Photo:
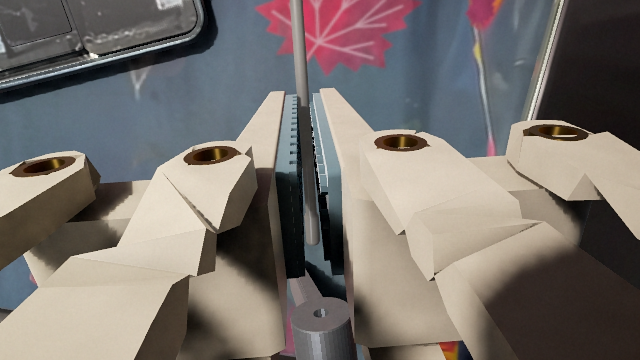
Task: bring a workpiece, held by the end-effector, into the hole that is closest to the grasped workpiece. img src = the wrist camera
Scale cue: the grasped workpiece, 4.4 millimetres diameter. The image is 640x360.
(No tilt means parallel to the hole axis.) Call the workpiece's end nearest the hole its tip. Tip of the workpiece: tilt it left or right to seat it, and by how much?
Right by 3°
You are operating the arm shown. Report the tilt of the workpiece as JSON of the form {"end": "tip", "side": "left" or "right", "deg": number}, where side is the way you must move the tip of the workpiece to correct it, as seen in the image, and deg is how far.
{"end": "tip", "side": "right", "deg": 3}
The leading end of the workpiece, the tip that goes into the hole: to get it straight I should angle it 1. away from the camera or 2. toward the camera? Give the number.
2
